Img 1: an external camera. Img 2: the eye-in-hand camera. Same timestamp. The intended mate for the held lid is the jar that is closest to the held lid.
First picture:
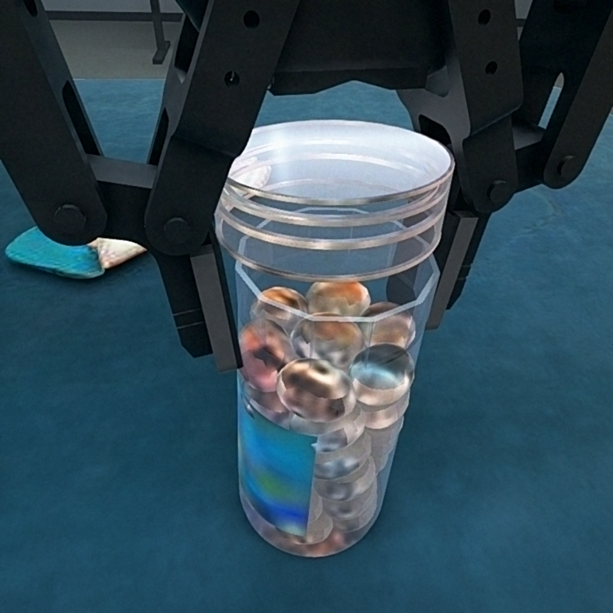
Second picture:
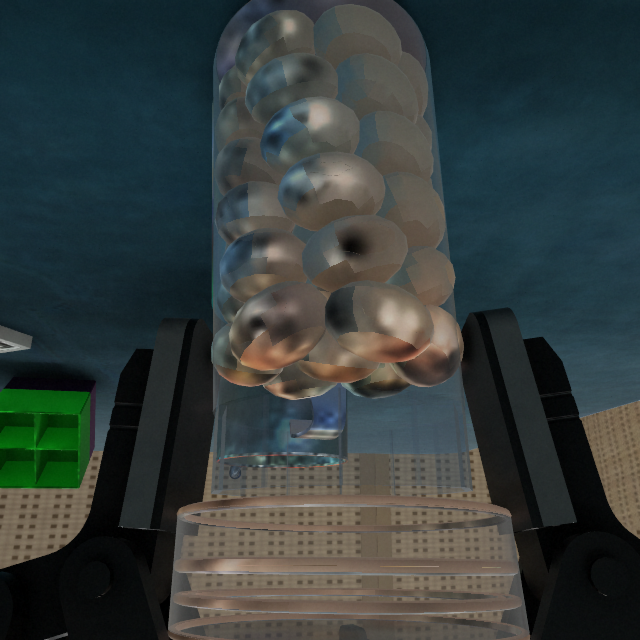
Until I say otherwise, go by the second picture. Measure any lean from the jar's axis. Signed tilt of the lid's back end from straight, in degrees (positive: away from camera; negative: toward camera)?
-4°
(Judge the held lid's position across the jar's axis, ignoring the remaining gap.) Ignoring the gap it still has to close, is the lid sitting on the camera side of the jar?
Yes
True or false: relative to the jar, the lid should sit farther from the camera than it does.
True
